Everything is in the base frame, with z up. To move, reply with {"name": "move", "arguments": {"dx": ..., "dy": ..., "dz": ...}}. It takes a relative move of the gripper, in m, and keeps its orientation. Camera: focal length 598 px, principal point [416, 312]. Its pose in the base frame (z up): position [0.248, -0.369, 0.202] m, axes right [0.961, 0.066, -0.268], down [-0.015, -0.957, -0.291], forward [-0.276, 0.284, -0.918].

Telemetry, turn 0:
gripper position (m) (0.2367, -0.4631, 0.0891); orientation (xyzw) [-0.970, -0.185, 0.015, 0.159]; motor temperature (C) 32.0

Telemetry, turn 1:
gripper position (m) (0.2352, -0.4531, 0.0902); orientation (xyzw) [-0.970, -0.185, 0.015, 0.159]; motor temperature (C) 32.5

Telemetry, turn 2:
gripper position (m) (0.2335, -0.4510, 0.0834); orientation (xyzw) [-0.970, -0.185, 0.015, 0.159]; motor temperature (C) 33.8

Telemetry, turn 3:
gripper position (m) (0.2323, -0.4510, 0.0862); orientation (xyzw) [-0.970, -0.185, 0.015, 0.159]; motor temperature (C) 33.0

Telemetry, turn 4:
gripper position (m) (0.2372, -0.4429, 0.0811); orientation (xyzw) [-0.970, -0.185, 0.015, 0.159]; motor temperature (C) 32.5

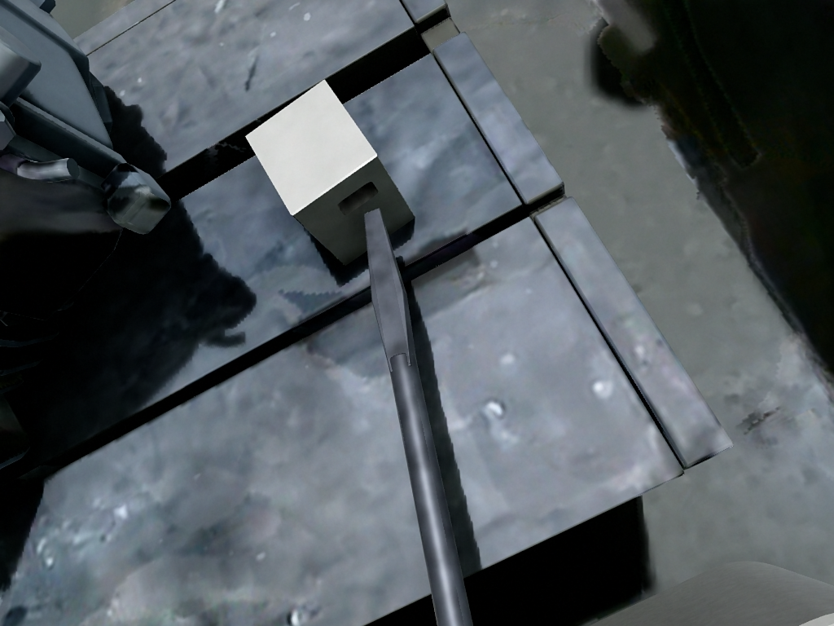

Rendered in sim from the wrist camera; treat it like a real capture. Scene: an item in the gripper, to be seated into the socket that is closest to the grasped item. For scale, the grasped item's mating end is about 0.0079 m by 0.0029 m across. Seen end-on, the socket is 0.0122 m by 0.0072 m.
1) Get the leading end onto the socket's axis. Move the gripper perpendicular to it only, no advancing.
{"name": "move", "arguments": {"dx": -0.0010, "dy": -0.0007, "dz": 0.0031}}

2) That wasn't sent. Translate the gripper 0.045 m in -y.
{"name": "move", "arguments": {"dx": 0.0000, "dy": -0.0450, "dz": 0.0000}}
